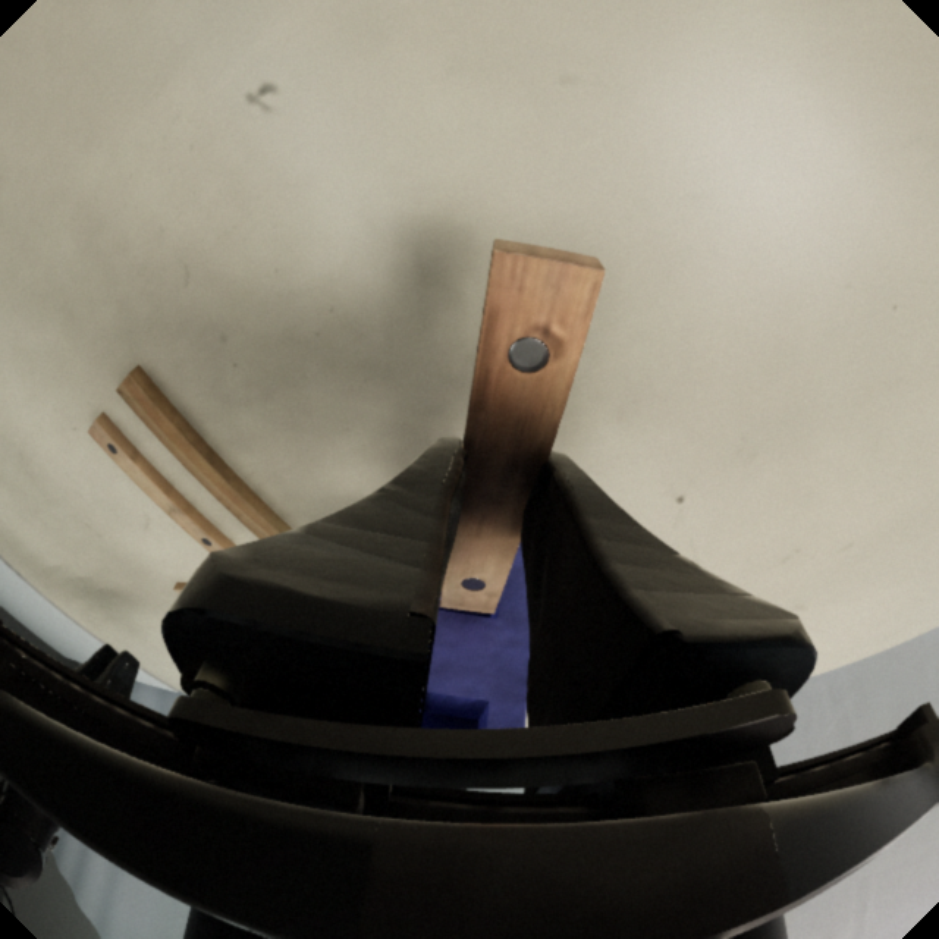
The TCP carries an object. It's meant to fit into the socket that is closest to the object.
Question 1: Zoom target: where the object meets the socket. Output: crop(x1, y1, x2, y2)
crop(400, 470, 580, 650)
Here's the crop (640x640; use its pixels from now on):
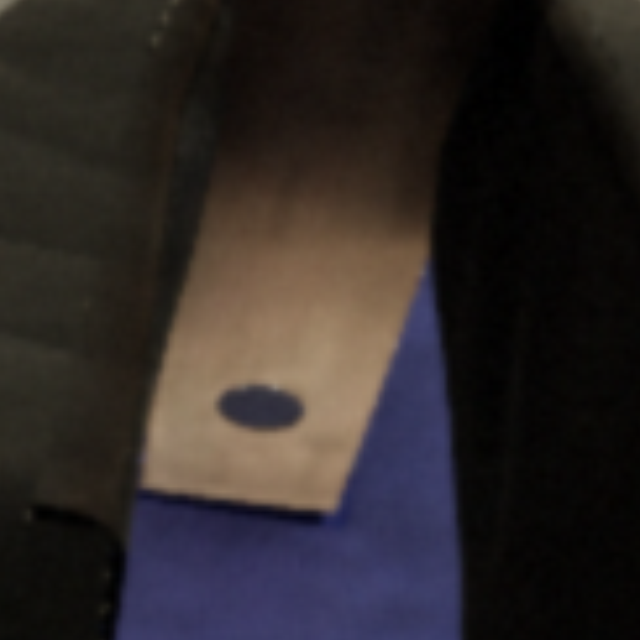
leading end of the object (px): (240, 468)
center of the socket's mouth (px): (227, 451)
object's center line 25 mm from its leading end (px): (276, 317)
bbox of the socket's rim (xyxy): [89, 374, 358, 529]
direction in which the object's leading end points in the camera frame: [-0.12, 0.71, 0.69]
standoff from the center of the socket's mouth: 0.10 cm
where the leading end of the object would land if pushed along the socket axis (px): (239, 473)
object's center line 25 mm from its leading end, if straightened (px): (274, 316)

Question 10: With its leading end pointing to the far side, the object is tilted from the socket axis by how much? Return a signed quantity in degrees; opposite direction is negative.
0

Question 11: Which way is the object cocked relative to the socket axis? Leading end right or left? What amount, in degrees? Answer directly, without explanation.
0 deg

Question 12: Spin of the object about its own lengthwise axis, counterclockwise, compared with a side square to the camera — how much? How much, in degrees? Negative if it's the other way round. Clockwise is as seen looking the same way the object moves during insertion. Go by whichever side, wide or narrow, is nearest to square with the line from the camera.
7

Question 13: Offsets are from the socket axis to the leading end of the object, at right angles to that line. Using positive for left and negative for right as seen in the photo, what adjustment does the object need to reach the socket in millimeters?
+1.5 mm

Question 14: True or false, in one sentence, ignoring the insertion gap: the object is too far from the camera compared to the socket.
False, it is not too far from the camera.
